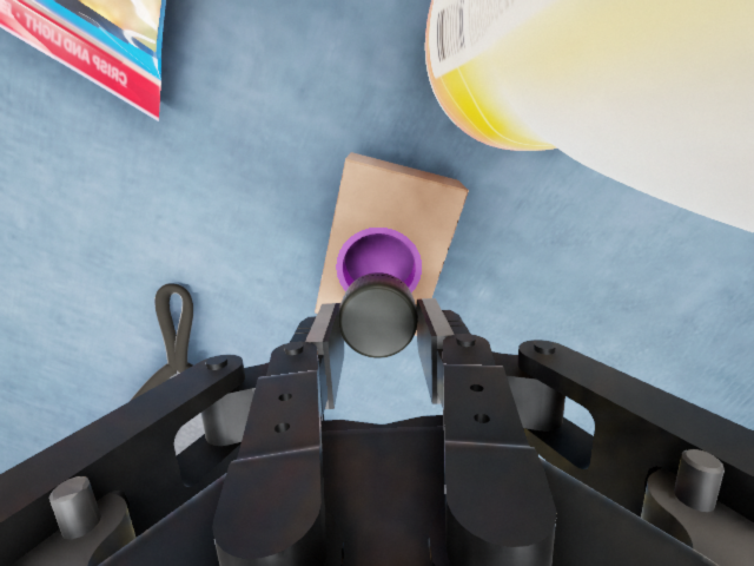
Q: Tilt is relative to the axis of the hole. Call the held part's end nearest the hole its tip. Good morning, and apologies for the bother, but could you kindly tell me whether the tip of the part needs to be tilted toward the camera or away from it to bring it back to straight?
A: Toward
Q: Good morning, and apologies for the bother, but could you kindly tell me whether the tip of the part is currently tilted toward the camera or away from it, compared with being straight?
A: Away
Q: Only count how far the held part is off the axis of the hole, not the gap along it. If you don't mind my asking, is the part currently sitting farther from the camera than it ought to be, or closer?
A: farther
